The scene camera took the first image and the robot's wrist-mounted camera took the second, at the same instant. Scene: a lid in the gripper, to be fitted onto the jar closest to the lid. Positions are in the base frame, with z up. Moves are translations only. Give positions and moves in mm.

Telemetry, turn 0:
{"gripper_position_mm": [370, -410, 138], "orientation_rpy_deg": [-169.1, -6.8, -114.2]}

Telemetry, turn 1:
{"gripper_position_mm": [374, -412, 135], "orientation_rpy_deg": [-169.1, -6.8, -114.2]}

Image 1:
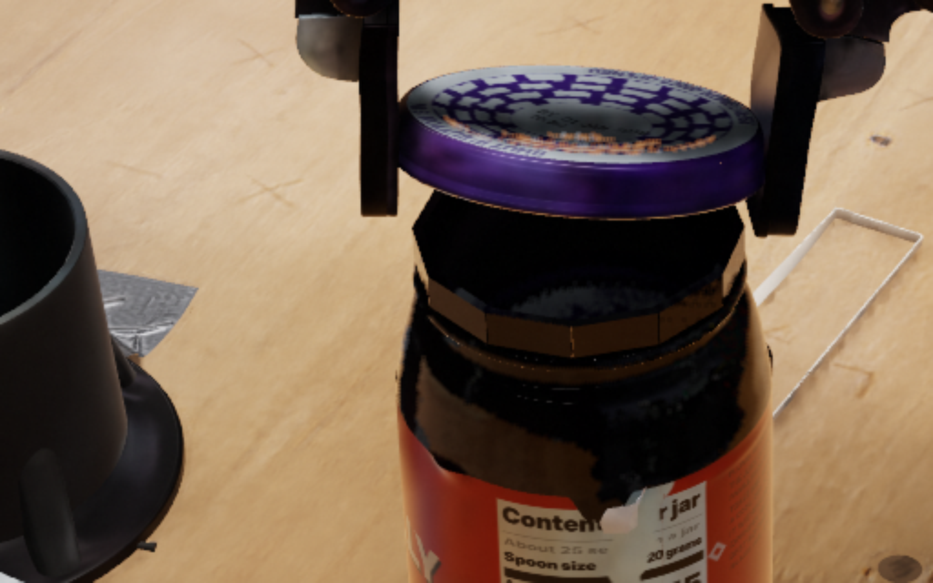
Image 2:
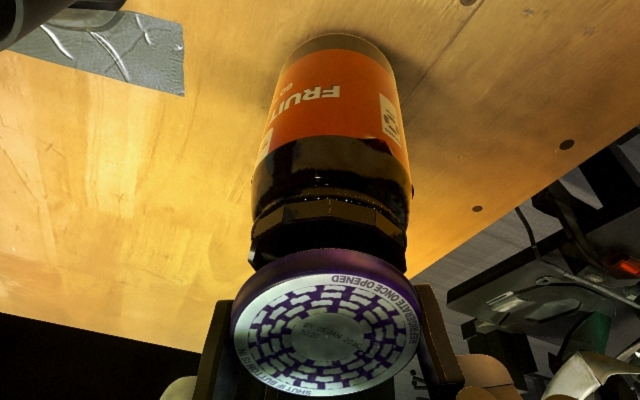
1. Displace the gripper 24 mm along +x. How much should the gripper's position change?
[24, 0, 0]
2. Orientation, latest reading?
[-169.1, -6.8, -114.2]
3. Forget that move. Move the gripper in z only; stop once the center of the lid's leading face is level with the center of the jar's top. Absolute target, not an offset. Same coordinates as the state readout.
[374, -412, 116]
